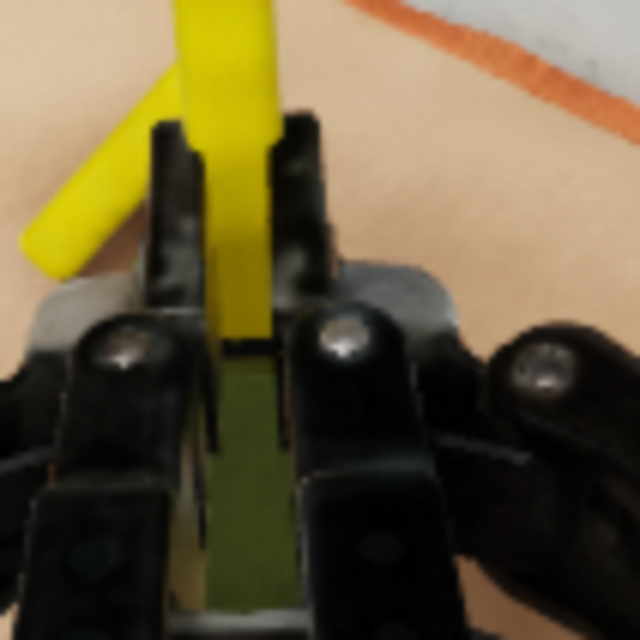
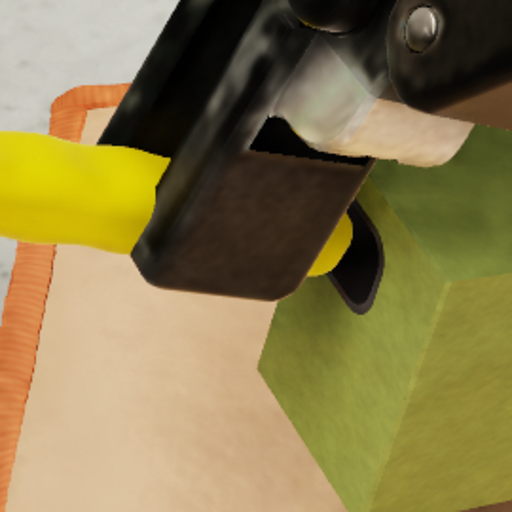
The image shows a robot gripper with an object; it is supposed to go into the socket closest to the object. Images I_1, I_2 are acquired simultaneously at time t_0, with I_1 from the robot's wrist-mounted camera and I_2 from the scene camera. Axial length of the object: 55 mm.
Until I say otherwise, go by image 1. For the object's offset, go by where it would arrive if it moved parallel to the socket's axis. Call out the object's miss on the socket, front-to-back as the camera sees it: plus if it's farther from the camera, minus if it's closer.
-4 mm
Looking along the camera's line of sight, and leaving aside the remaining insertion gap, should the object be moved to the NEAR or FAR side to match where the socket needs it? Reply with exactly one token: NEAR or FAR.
FAR
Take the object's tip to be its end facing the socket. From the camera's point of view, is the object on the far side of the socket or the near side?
The near side
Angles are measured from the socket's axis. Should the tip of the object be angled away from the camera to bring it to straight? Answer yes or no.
no
